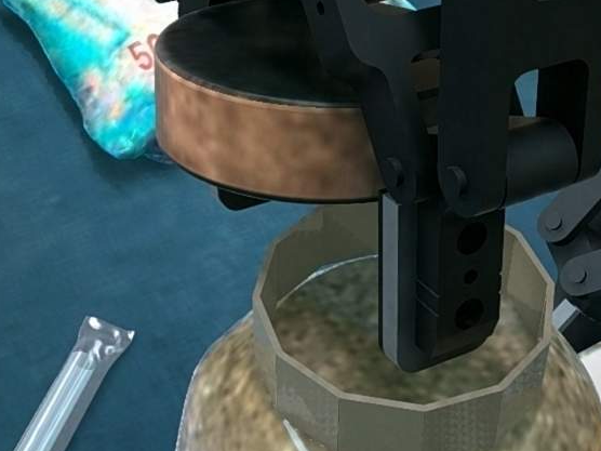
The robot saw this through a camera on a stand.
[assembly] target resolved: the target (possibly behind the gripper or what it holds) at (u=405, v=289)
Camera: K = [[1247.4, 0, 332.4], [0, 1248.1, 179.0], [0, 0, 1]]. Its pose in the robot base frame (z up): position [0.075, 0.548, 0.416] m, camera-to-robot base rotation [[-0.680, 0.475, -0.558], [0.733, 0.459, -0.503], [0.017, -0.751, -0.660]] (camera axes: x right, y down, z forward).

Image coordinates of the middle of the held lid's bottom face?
(317, 137)
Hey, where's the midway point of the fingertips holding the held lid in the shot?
(337, 269)
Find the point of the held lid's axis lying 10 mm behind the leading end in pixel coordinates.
(319, 91)
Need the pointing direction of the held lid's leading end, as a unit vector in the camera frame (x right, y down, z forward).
[-0.04, 0.91, 0.42]
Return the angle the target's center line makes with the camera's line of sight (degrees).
43.8
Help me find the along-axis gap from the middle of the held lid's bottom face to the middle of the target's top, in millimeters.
13.7
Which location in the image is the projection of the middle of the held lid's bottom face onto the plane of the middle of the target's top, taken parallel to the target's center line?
(316, 187)
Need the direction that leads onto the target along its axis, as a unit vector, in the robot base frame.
[0.00, 0.00, -1.00]
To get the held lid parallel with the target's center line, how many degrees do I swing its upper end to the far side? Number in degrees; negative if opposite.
-16.3
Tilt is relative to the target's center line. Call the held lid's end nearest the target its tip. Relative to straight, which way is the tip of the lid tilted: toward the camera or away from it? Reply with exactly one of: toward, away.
toward
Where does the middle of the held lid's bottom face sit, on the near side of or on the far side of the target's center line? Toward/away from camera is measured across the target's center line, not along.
Far side
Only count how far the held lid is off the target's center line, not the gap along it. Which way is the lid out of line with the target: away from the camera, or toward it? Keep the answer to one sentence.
It is out of line away from the camera.
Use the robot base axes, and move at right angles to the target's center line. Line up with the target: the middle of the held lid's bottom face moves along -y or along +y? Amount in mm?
33.0 mm +y
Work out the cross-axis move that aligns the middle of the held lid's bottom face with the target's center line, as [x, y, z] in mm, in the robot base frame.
[9.8, 33.0, 0.0]
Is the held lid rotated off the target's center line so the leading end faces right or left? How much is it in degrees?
0.8 deg left
